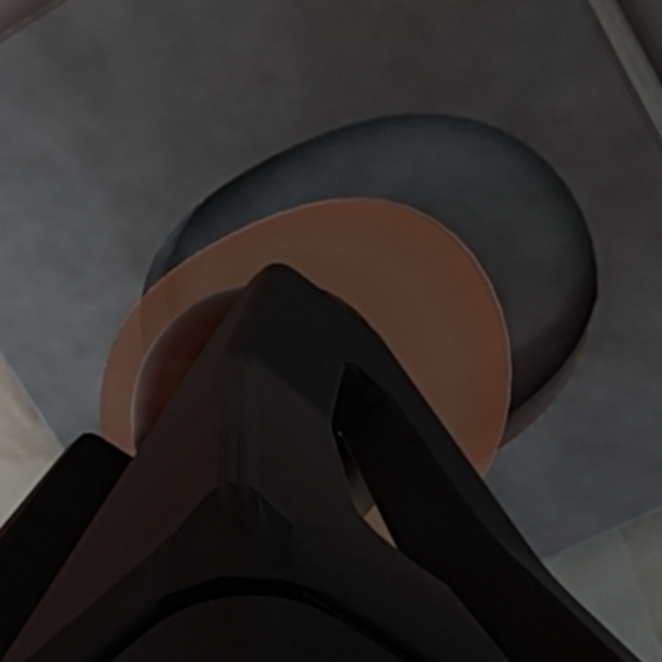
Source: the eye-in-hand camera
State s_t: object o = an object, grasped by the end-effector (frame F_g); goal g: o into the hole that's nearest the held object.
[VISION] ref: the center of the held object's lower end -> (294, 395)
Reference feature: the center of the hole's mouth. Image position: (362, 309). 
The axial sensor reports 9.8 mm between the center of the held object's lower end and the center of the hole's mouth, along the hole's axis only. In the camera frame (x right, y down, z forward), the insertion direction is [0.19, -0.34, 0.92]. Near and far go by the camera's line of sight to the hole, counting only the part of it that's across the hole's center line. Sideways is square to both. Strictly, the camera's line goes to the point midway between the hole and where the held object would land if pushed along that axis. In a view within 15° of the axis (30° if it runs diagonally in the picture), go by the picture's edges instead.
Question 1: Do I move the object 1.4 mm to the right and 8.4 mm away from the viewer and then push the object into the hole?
Not yet. That move goes the wrong way. Swing the object's rear end 25° to the right and 5° away from the viewer, pivoting on its leading end. Move the object 1.4 mm to the right and 8.4 mm toward the viewer. Then guide it straight in.
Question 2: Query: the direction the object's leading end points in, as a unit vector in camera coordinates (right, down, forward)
[0.49, -0.03, 0.87]
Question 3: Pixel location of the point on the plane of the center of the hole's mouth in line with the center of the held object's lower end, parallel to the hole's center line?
(313, 365)
